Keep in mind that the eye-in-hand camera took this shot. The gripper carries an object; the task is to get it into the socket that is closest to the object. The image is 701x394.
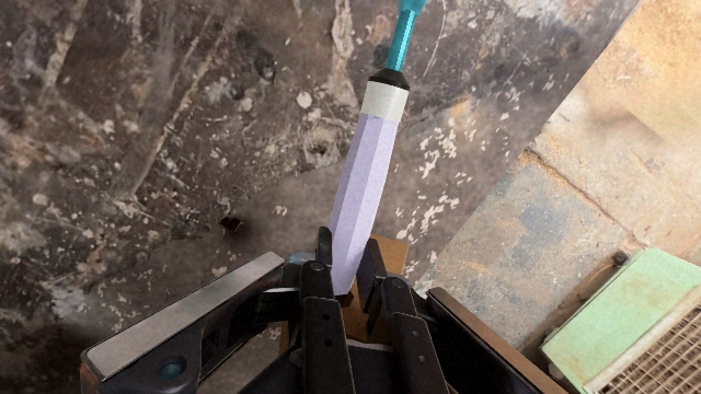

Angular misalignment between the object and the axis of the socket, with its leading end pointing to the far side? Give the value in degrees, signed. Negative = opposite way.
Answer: 0
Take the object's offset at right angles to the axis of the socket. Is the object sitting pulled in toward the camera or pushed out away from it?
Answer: Pushed out away from the camera, 4 mm.
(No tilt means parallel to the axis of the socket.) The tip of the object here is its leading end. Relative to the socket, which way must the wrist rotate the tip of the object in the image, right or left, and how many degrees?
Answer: Right, 5 degrees
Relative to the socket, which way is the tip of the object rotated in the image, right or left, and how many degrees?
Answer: Left, 5 degrees
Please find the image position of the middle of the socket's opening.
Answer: (332, 294)
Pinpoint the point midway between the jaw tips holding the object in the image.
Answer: (343, 247)
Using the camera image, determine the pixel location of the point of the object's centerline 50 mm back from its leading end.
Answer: (356, 205)
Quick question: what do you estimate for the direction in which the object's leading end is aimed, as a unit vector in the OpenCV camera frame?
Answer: [-0.24, 0.92, 0.29]
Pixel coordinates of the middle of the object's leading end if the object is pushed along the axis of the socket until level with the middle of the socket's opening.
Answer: (333, 290)
